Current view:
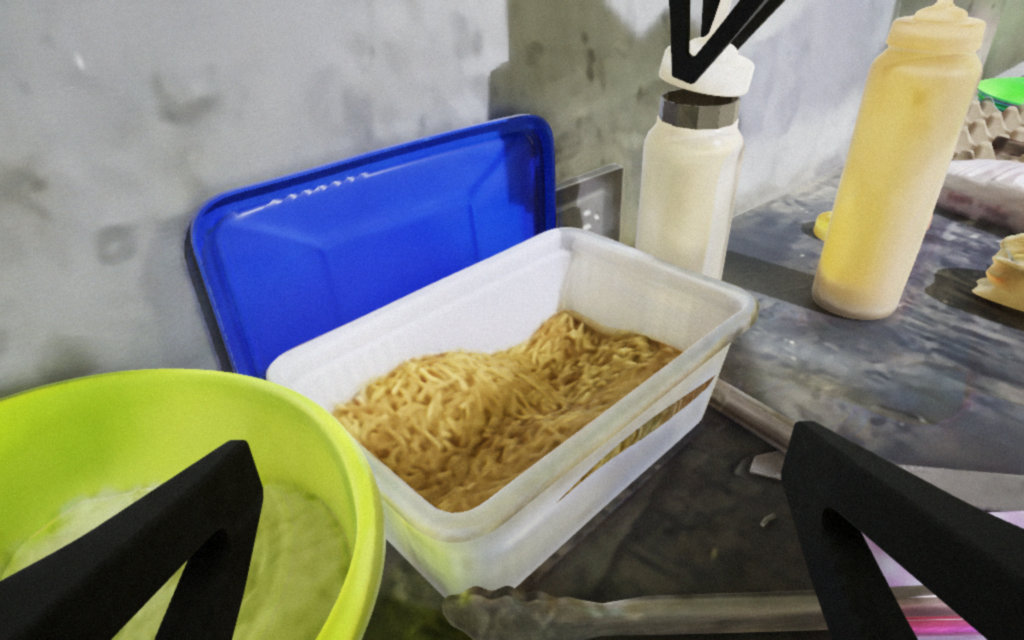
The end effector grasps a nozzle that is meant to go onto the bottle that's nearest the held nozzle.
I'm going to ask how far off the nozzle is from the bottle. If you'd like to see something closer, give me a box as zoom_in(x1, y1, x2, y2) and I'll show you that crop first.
zoom_in(630, 0, 800, 170)
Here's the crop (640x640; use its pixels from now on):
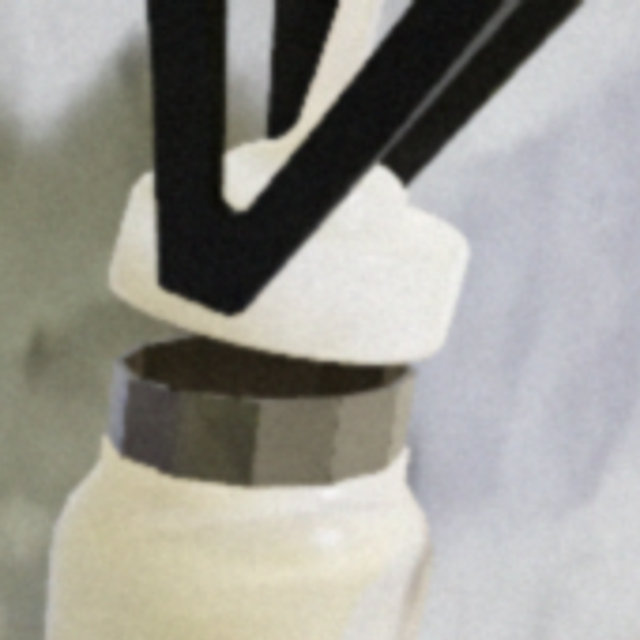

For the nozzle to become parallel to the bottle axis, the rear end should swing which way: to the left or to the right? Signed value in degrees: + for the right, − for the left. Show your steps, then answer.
Bottom at (272, 314)
30 mm back along its center line: (325, 125)
If it were straight, that would be at (296, 123)
The difference has a component of 29.2 px to the right
At about 6.36 px/mm, that's 29.2 / 6.36 = 4.6 mm
Its rear end leans asin(4.6 / 30) = 9° that way, so its bottom points to the left
Answer: -9

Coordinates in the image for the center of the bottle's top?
(262, 364)

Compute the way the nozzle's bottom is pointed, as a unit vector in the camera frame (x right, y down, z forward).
[-0.12, 0.81, 0.58]

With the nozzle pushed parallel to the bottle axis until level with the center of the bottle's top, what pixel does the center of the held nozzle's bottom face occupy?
(266, 364)
